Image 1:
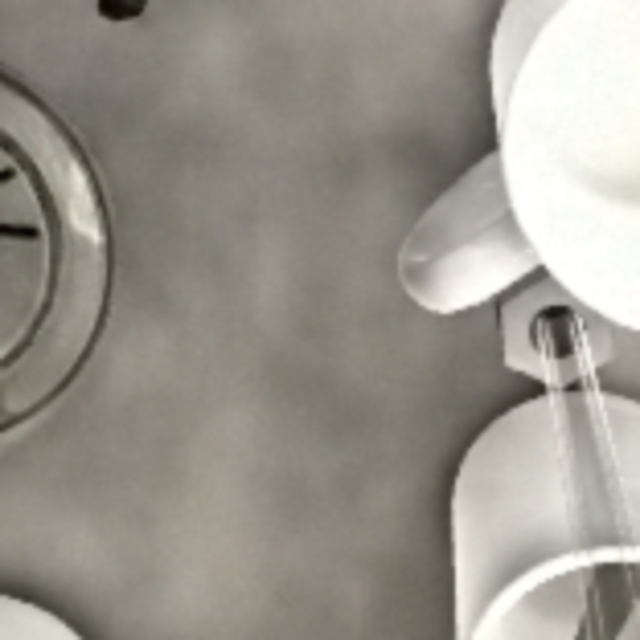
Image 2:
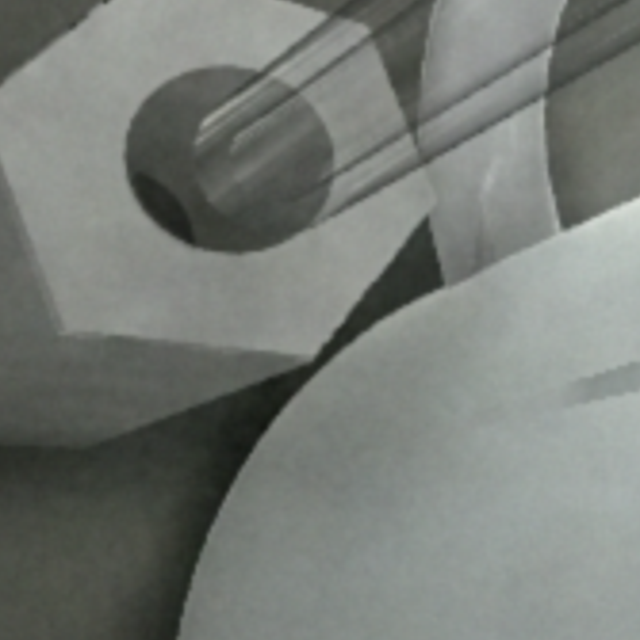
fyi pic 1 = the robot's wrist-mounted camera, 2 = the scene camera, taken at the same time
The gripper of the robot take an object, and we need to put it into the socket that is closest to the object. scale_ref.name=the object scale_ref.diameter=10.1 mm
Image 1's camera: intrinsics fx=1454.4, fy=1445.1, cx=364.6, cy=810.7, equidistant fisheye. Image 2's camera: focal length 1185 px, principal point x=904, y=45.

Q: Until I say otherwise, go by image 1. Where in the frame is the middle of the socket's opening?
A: x=557, y=332

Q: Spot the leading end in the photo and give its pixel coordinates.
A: x=559, y=327

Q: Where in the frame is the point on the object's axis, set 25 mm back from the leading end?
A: x=568, y=370

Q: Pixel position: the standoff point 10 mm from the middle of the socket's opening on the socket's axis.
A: x=561, y=348

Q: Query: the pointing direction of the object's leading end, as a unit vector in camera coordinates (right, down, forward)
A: [0.04, -0.65, 0.76]

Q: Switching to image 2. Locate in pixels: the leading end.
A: x=277, y=159

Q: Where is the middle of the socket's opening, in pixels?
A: x=235, y=157

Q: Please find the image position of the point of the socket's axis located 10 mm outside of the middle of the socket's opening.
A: x=302, y=113

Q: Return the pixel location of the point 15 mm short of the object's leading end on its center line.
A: x=385, y=87

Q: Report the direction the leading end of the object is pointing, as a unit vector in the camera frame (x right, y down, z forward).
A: [-0.73, 0.34, 0.59]

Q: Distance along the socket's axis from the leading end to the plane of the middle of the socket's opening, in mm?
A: 2.0 mm

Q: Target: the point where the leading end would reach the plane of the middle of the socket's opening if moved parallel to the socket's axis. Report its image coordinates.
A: x=265, y=167

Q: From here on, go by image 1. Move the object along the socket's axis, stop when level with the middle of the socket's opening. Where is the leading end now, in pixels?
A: x=558, y=324

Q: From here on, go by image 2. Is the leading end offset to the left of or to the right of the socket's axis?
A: right

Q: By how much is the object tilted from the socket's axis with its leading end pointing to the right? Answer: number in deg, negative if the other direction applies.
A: 1
